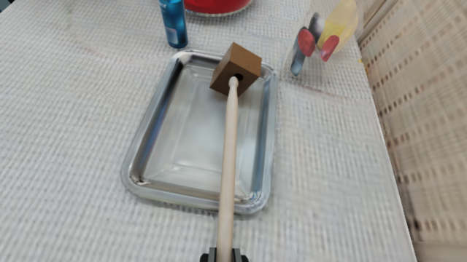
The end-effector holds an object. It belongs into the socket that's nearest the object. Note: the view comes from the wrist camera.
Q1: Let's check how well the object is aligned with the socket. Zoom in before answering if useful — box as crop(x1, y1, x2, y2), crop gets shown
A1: crop(190, 50, 290, 150)
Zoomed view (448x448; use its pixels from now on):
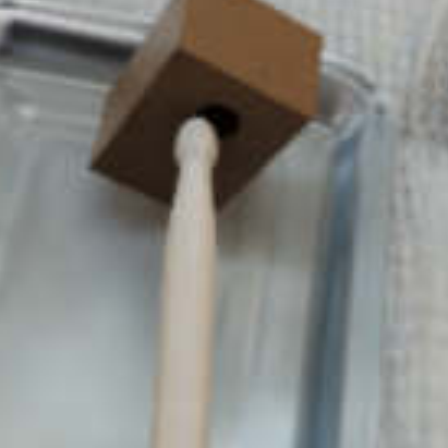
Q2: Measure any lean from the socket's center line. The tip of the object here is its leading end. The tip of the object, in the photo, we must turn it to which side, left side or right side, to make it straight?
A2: right
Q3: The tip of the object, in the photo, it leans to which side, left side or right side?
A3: left
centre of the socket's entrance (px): [218, 120]
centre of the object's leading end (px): [198, 122]
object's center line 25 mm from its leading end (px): [194, 185]
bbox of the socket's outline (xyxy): [195, 104, 240, 136]
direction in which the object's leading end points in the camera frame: [0.04, -0.90, 0.44]
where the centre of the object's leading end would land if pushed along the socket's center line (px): [198, 118]
